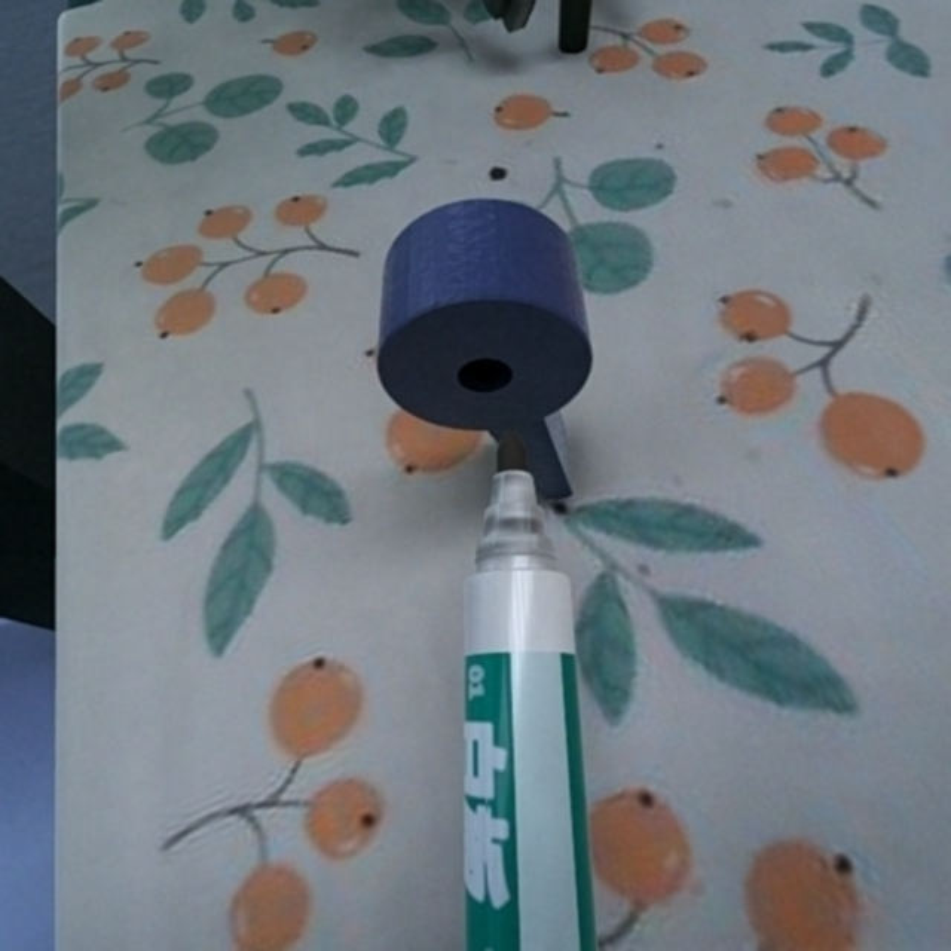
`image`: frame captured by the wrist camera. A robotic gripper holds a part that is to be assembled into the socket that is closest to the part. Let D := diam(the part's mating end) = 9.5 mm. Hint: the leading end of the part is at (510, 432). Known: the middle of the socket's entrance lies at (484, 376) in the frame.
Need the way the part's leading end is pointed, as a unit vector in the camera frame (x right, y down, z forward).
[-0.01, -0.92, 0.39]
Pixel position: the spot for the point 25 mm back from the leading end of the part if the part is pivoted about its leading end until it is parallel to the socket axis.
(519, 572)
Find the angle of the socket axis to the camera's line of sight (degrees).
53.2
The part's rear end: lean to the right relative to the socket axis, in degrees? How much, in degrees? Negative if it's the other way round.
-1.2
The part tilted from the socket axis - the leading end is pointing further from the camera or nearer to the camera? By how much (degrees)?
3.8° nearer
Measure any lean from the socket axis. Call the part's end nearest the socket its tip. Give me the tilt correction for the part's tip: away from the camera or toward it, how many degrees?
Away from the camera, 3.8°
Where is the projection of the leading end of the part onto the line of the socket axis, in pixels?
(487, 432)
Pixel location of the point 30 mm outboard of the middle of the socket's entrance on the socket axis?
(491, 530)
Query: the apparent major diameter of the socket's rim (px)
55
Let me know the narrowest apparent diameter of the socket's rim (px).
34
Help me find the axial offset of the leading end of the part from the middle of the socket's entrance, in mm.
12.1
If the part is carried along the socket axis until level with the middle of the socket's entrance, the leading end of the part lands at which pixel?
(507, 375)
